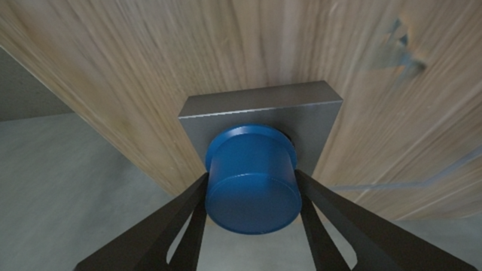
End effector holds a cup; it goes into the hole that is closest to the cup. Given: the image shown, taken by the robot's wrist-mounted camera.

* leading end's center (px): (250, 163)
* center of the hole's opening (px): (254, 156)
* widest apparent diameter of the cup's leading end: 89 px
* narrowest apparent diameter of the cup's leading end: 70 px
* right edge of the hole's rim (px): (295, 154)
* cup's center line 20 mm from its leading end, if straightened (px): (251, 183)
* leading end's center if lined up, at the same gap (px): (254, 167)
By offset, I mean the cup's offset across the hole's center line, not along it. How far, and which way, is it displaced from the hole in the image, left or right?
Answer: 4.0 mm left
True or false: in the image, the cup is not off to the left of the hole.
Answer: False
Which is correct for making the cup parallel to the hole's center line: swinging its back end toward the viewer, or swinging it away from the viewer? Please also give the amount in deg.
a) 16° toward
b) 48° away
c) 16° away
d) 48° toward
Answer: c
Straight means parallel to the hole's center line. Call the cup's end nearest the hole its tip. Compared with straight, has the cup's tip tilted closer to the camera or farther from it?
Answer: Farther from the camera.
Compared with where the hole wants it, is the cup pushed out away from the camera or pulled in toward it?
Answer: Pulled in
